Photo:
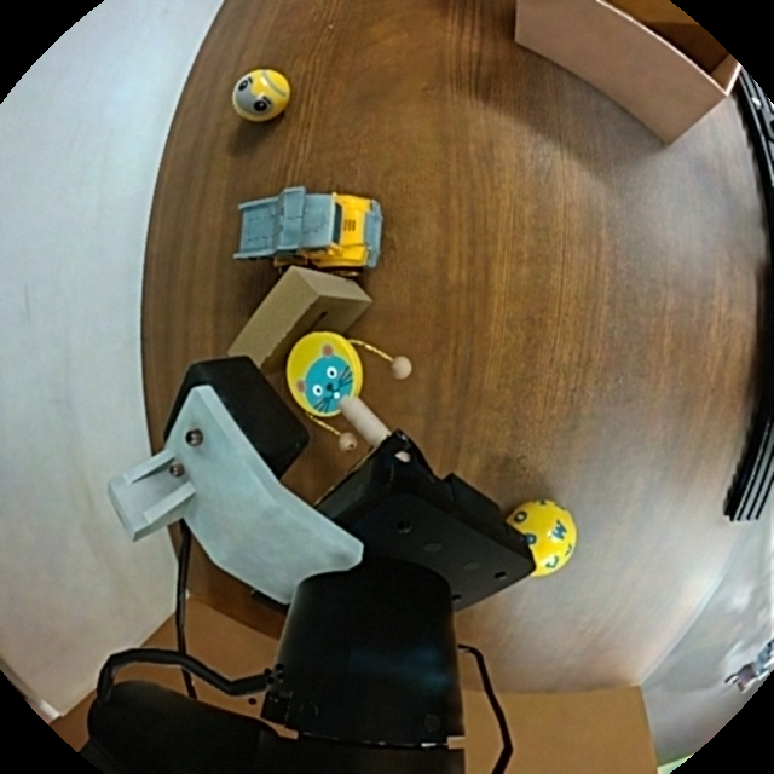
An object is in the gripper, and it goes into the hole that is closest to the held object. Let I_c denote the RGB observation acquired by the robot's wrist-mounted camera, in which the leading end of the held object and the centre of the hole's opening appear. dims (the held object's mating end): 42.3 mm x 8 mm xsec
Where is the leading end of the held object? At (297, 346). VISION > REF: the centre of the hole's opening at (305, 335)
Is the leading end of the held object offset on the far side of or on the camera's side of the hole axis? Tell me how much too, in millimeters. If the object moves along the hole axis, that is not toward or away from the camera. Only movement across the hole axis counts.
Hard to tell from this view: somewhere between 11 mm to the camera's side and 0 mm. A closer look or another angle would help.
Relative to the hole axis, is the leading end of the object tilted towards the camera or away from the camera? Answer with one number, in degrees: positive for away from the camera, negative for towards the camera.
+8
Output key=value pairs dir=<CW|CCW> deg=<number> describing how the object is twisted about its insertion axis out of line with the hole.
dir=CCW deg=3
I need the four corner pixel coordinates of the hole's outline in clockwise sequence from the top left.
(322, 311), (328, 311), (289, 356), (283, 357)
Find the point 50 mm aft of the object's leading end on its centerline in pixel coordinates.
(348, 403)
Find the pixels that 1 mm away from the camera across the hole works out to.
0.5
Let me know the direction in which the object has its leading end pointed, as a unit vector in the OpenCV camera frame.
[-0.68, -0.71, 0.16]
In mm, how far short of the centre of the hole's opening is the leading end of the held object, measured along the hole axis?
4 mm
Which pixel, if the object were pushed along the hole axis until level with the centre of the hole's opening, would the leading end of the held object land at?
(293, 341)
